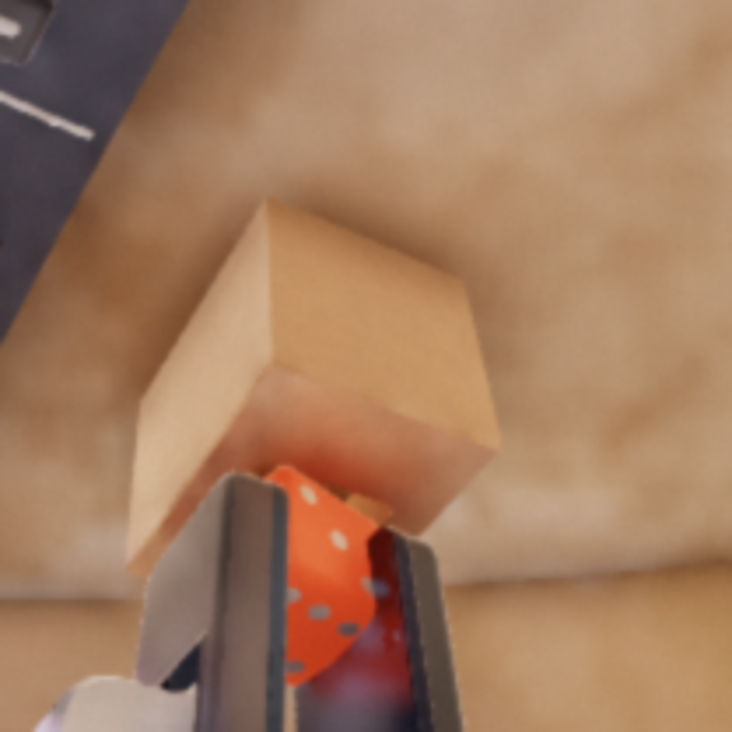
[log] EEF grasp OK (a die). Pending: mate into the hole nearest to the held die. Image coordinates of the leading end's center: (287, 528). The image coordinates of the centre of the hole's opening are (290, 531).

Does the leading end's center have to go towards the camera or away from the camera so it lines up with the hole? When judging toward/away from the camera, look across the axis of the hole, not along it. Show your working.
Leading end at (287, 528), hole at (290, 531)
Gap along the axis ≈ 1.2 mm
Pushed straight in, it lands at (287, 520)
Its miss has a component of 11.3 px towards the camera
Scale that way ≈ 5.65 px/mm
Offset = 11.3 / 5.65 = 2.0 mm
So: Away

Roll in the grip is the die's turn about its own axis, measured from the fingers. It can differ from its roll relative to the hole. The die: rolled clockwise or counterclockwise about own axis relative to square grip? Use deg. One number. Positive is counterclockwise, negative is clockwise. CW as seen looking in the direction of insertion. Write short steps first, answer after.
Across its leading end, its midline runs from (235, 495) to (336, 558)
Square in the fingers, that would run from (227, 505) to (345, 549)
So it's rolled about 13° clockwise
So: -13

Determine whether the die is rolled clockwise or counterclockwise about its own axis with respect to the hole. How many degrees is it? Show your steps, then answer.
Across its leading end, its midline runs from (235, 495) to (336, 558)
Matched to the hole, that would run from (226, 506) to (346, 548)
So it's rolled about 14° clockwise
So: 14° clockwise
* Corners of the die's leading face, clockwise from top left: (191, 532), (282, 456), (383, 522), (291, 591)
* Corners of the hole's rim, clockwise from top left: (257, 460), (397, 507), (319, 593), (187, 552)
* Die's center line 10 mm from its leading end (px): (290, 594)
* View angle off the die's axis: 45°
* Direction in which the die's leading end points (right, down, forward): [0.01, -0.58, 0.82]
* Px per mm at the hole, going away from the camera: 5.6
